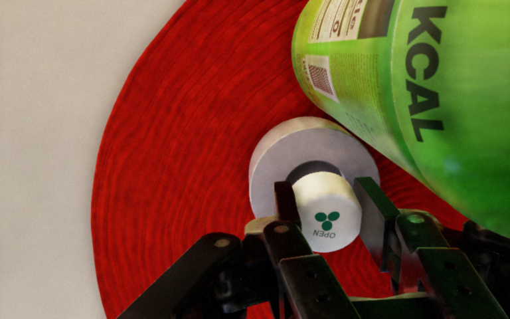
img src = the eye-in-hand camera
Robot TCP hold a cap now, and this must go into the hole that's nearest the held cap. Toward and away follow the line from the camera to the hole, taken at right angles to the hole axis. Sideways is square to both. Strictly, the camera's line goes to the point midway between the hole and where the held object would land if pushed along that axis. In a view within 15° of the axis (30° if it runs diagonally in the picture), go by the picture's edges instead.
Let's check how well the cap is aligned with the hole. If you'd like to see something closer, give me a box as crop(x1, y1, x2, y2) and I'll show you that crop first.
crop(230, 130, 370, 270)
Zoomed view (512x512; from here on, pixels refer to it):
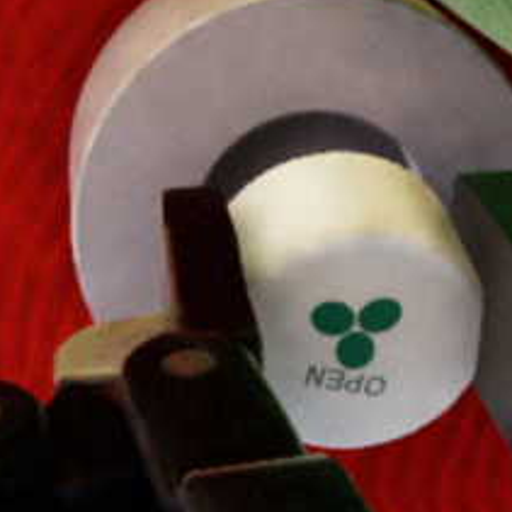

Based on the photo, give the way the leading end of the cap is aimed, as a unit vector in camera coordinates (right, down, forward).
[-0.04, -0.44, 0.90]

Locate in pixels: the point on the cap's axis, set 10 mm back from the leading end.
(343, 306)

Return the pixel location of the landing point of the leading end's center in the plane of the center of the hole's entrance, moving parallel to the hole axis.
(304, 211)

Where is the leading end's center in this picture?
(327, 259)

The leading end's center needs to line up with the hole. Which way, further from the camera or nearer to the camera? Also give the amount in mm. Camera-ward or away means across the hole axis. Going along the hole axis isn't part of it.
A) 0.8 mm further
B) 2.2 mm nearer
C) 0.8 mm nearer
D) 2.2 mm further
D

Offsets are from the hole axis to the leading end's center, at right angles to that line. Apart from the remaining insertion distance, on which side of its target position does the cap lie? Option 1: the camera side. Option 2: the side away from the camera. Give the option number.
1

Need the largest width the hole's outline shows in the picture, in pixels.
239 px

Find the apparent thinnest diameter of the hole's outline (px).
222 px

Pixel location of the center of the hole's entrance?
(311, 225)

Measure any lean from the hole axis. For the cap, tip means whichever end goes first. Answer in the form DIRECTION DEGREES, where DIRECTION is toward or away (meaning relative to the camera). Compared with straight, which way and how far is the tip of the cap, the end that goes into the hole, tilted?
toward 10

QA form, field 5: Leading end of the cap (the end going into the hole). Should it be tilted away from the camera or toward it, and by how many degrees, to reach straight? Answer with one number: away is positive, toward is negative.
10°

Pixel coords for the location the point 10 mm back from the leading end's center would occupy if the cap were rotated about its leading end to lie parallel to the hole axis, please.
(343, 291)

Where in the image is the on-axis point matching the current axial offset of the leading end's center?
(335, 274)
